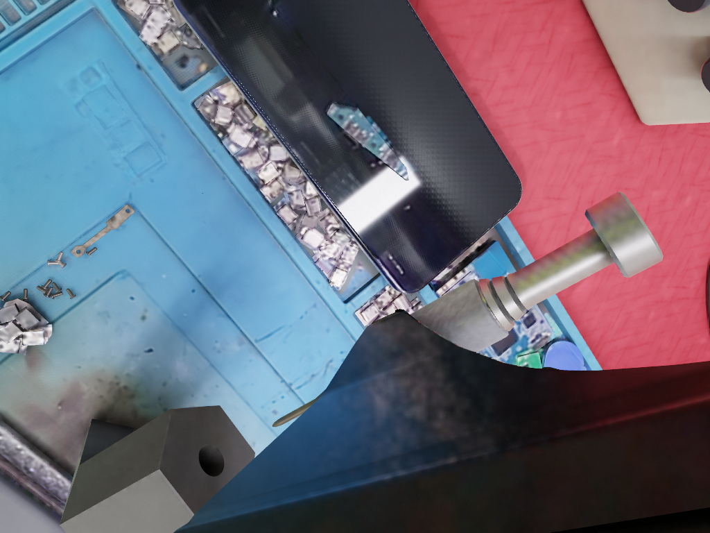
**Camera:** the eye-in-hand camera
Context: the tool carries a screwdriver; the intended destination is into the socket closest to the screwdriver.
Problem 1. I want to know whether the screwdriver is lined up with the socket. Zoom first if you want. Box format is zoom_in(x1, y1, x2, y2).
zoom_in(110, 303, 340, 533)
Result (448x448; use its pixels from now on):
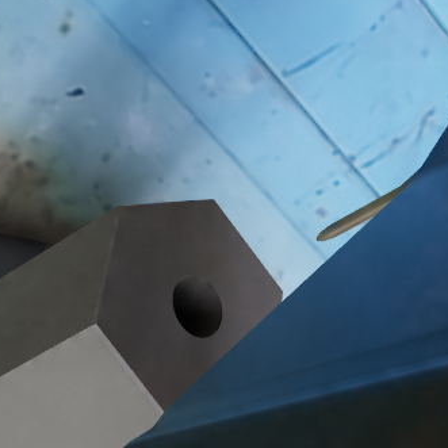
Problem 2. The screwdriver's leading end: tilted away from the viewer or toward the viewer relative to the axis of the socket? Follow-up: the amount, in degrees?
toward, 5°
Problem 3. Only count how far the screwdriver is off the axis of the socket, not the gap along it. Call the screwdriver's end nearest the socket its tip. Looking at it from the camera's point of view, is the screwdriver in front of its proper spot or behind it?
front
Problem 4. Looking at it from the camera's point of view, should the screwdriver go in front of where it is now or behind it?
behind
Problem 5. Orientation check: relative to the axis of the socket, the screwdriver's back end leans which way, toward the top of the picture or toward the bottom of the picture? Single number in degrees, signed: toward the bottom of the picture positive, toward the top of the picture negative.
0
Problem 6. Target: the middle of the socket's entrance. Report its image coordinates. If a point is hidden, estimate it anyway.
(198, 306)
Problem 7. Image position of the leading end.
(317, 239)
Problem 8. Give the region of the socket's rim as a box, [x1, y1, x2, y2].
[172, 275, 222, 337]
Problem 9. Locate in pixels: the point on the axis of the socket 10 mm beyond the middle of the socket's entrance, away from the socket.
(240, 282)
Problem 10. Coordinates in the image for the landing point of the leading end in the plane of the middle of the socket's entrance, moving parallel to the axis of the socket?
(177, 315)
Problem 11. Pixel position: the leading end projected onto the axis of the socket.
(336, 231)
